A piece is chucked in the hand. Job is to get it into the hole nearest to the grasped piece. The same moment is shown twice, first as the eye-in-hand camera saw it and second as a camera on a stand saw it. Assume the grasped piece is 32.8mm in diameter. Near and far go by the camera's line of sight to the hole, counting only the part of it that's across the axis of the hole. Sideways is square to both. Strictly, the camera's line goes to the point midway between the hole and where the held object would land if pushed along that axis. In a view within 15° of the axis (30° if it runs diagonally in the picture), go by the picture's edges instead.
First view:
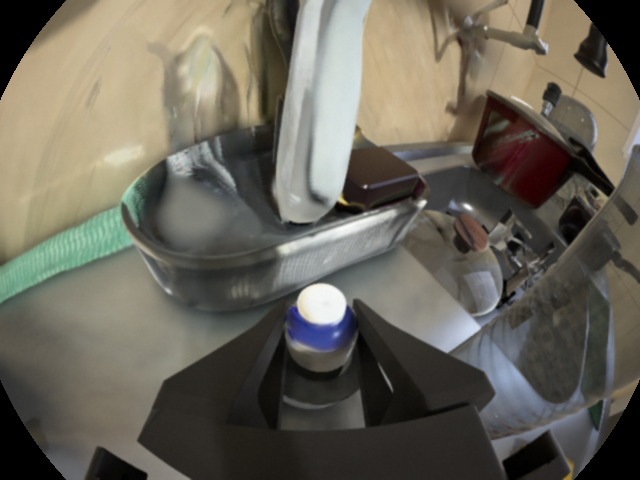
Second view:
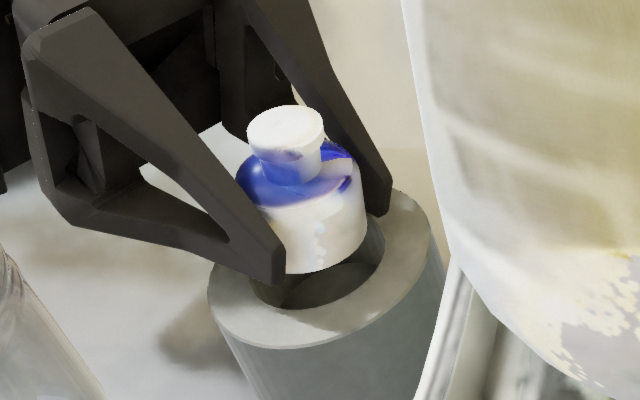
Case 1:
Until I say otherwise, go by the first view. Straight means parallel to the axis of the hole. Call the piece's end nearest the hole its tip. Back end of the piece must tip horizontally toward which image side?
Right
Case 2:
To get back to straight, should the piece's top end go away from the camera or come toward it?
Toward
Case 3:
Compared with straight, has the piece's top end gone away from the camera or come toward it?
Away
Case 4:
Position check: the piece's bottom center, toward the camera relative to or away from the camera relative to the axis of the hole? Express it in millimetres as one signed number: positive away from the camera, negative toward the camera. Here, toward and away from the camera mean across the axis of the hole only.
-0.2
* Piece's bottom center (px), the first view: (320, 340)
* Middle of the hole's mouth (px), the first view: (318, 346)
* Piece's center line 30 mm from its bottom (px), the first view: (322, 307)
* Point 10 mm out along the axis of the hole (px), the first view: (321, 340)
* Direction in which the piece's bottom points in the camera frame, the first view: [-0.02, 0.76, 0.65]
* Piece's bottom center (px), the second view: (304, 231)
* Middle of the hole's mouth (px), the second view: (316, 257)
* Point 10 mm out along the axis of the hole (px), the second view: (304, 230)
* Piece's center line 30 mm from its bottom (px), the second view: (284, 137)
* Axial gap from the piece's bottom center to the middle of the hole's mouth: 9.4 mm
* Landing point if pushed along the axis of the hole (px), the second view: (316, 257)
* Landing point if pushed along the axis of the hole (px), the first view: (317, 346)
